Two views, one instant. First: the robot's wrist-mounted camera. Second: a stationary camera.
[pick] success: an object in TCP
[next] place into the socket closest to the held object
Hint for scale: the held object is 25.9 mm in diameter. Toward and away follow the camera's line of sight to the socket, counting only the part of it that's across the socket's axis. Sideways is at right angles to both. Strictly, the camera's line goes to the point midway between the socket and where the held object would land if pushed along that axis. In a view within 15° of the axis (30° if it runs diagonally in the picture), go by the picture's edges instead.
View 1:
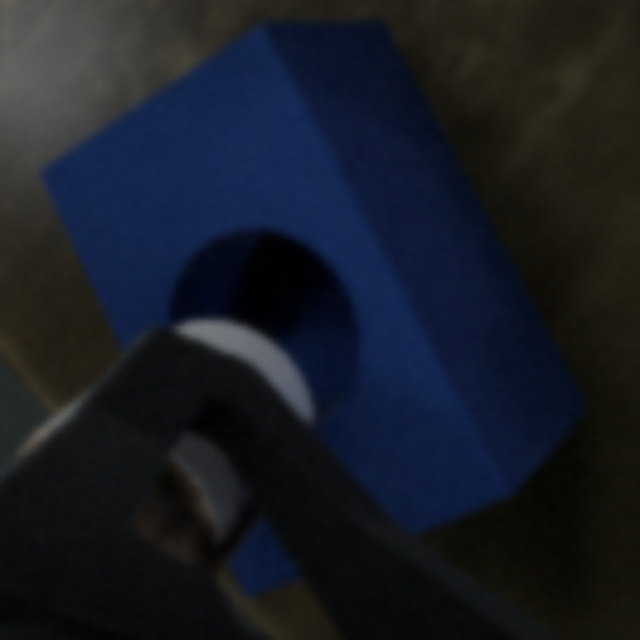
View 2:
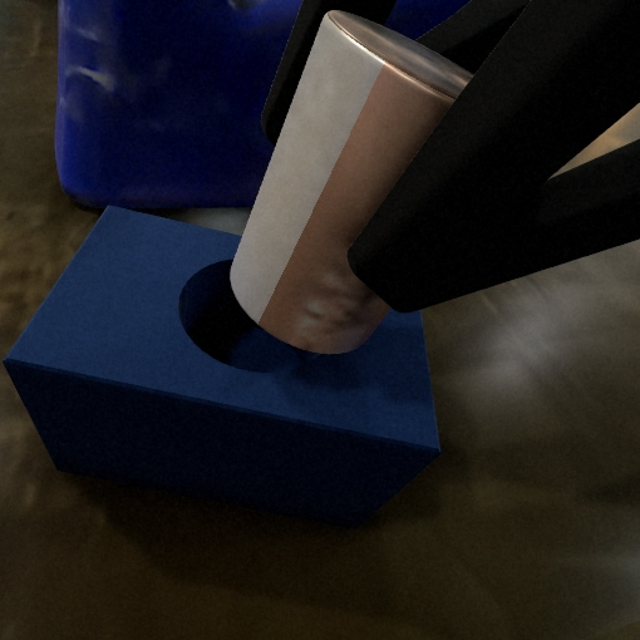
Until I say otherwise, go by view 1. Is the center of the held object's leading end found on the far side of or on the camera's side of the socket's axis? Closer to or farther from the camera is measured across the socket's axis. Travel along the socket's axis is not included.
Far side

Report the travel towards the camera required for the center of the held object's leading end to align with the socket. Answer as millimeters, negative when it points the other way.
5

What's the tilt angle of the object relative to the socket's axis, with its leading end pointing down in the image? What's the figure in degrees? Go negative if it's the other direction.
-10

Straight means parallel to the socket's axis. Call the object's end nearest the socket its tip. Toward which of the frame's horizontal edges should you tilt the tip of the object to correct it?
Toward the bottom edge

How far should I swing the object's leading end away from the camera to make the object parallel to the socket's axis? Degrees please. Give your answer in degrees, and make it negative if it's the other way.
-5

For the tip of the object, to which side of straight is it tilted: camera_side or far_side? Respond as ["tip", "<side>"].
["tip", "far_side"]

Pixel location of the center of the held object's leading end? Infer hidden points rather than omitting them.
[222, 409]

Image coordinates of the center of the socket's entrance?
[260, 335]

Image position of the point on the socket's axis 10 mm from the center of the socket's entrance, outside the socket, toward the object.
[224, 351]

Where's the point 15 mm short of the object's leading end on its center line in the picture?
[179, 453]

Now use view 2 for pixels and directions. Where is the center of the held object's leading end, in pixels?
[302, 297]

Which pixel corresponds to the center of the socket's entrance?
[257, 309]

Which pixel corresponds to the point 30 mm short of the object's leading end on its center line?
[402, 115]

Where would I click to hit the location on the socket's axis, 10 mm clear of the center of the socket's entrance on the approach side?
[266, 269]

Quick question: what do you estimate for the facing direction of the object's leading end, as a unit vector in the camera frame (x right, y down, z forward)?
[-0.35, 0.63, 0.70]

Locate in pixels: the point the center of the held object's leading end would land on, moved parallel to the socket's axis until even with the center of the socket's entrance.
[289, 334]

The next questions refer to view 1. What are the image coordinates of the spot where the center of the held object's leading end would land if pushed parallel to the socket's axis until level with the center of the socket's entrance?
[257, 391]
